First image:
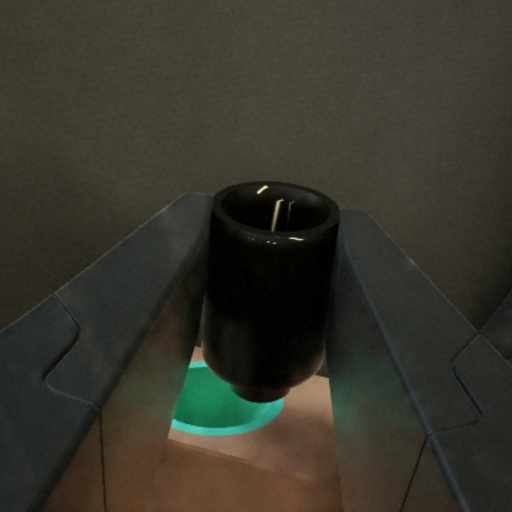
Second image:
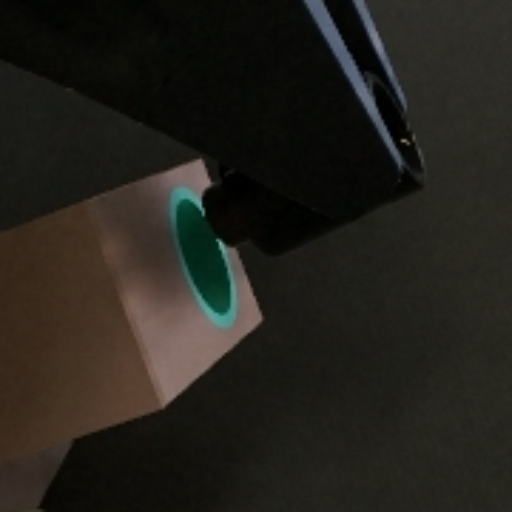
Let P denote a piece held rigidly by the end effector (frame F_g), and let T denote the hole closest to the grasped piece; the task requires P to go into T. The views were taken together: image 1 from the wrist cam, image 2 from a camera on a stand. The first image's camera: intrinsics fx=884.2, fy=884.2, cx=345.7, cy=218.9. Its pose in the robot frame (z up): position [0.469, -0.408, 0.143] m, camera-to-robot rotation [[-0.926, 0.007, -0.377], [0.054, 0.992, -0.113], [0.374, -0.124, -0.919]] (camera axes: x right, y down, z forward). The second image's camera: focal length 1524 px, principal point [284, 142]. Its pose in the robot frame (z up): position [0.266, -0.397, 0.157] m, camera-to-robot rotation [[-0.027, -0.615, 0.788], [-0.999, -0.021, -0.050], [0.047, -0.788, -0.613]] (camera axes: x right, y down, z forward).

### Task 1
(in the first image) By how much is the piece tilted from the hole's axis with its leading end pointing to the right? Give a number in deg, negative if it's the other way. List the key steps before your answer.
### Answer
Leading end at [259, 385]
20 mm back along its center line: [270, 268]
If it were straight, that would be at [272, 261]
The difference has a component of 2.0 px to the left
At about 7.13 px/mm, that's 2.0 / 7.13 = 0.3 mm
Its tail end leans asin(0.3 / 20) = 1° that way, so its leading end points to the right
=> 1
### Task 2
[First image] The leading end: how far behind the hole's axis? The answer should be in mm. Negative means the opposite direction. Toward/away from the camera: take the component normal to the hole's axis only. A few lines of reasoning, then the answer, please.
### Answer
The first image: leading end at [259, 385], hole at [213, 395]
The second image: leading end at [217, 219], hole at [204, 256]
Let g be the gap along the axis, d the offset away from the first image's camera, and s the offset to the right in the first image
s ≈ 6.9 mm
In the first image it looks 1.9 mm out along the axis: 0.86 g + 0.51 d - 0.01 s = 1.9
In the second image it looks -4.3 mm across the axis (down is positive): 0.93 d + 0.37 s = -4.3
Solving: g = 6.7 mm, d = -7.4 mm
=> -7.4
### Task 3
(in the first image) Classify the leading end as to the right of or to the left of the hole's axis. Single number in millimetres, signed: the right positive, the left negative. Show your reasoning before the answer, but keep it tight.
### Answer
Leading end at [259, 385], hole at [213, 395]
Gap along the axis ≈ 6.7 mm
Pushed straight in, it lands at [255, 424]
Its miss has a component of 45.1 px to the right
Scale that way ≈ 6.49 px/mm
Offset = 45.1 / 6.49 = 6.9 mm
=> 6.9
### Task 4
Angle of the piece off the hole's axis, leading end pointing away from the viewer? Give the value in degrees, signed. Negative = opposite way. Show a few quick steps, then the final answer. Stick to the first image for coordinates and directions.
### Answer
Leading end at [259, 385]
20 mm back along its center line: [270, 268]
If it were straight, that would be at [272, 261]
The difference has a component of 5.8 px toward the viewer
At about 2.71 px/mm, that's 5.8 / 2.71 = 2.1 mm
Its tail end leans asin(2.1 / 20) = 6° that way, so its leading end points away from the viewer
=> 6
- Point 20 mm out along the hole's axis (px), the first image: [223, 279]
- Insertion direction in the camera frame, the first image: [-0.12, 0.94, 0.32]
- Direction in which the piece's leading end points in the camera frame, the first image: [-0.12, 0.90, 0.42]
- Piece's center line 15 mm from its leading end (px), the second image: [307, 174]
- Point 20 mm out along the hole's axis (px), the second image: [326, 212]
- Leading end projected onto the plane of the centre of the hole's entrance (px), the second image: [175, 235]
